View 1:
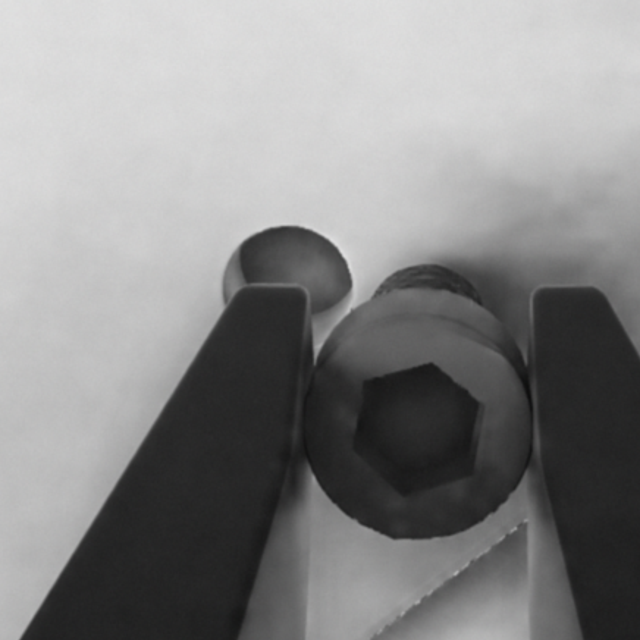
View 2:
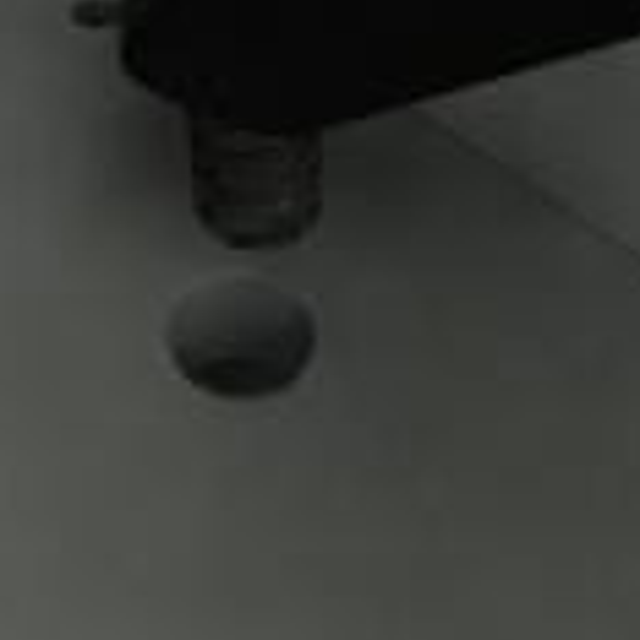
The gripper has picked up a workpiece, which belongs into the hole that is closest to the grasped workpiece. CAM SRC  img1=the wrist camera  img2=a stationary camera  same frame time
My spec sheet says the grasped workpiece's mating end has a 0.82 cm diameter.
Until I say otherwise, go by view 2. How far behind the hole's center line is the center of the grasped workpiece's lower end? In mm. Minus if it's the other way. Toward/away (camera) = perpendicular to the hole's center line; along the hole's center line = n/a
9.7
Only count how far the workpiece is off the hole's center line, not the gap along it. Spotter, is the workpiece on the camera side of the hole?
No
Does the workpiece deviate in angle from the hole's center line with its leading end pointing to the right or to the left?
Right
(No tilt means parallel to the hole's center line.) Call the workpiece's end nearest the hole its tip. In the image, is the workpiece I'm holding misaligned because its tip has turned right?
Yes
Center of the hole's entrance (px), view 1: (288, 289)
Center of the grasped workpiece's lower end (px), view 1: (425, 322)
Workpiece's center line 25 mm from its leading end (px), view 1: (418, 415)
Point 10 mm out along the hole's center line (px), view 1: (273, 329)
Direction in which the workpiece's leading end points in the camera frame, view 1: [0.04, -0.10, 0.99]
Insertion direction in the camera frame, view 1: [0.05, -0.16, 0.99]
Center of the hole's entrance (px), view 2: (240, 331)
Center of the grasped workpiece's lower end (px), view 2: (257, 206)
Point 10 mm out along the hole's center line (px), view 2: (244, 227)
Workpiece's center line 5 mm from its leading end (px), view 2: (255, 155)
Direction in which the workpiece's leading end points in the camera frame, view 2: [0.04, 0.75, 0.66]
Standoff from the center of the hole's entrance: 0.5 mm
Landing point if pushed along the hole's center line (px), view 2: (257, 211)
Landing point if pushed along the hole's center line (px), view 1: (425, 320)
